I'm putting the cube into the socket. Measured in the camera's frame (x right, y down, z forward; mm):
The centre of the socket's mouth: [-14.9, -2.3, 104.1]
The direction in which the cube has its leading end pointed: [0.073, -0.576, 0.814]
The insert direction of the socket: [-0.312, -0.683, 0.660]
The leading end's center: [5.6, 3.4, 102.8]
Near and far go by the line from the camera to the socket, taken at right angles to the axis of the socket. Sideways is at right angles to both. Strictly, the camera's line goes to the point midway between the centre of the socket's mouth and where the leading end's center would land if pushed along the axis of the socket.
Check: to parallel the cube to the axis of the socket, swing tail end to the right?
yes
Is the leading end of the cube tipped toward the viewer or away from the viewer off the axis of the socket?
away
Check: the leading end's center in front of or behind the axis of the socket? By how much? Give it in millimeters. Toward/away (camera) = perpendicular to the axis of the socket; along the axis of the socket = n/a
behind, 7.1 mm
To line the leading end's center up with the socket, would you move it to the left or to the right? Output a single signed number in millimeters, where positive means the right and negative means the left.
-16.8
